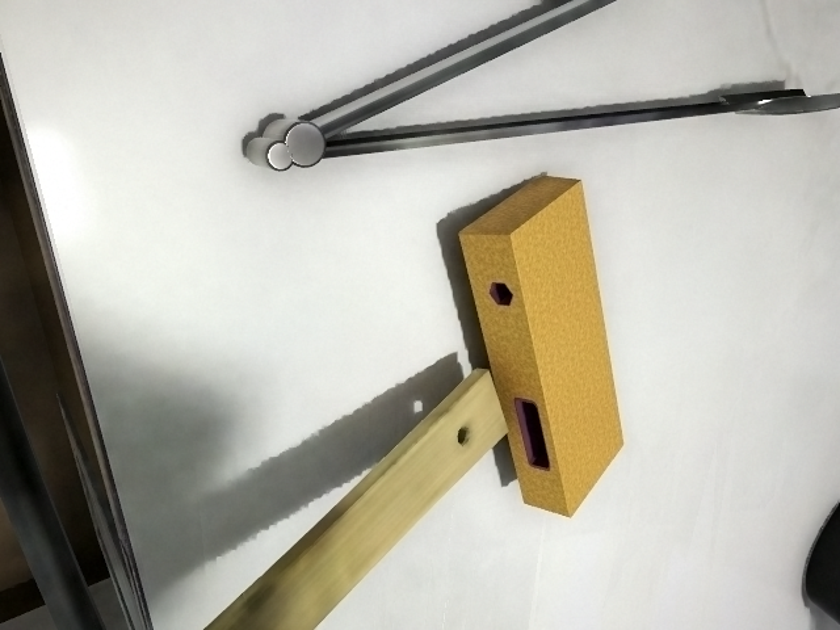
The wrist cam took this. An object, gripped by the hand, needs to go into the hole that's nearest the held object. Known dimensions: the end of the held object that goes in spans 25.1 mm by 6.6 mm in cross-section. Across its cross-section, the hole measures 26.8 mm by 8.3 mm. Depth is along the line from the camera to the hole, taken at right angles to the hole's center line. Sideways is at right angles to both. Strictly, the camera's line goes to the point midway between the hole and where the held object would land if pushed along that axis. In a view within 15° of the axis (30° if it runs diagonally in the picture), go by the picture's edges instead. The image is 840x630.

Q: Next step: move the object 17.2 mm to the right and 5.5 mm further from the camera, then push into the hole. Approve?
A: No. Twist the object 3° clockwise, as seen from its rear end. Then make that move, and slide it straight in.
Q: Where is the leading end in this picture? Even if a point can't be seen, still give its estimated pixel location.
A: (493, 399)
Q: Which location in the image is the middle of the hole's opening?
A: (532, 435)
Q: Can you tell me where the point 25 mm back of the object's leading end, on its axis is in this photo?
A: (448, 444)
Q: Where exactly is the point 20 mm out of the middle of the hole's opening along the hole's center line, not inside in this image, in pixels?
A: (500, 471)
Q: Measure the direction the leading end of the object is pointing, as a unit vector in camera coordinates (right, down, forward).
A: [0.62, -0.48, 0.62]
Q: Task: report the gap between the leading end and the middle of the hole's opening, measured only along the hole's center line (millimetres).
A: 4.8
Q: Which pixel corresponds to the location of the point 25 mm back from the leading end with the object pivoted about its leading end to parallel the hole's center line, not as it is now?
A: (449, 444)
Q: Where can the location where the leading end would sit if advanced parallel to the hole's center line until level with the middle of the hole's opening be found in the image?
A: (501, 391)
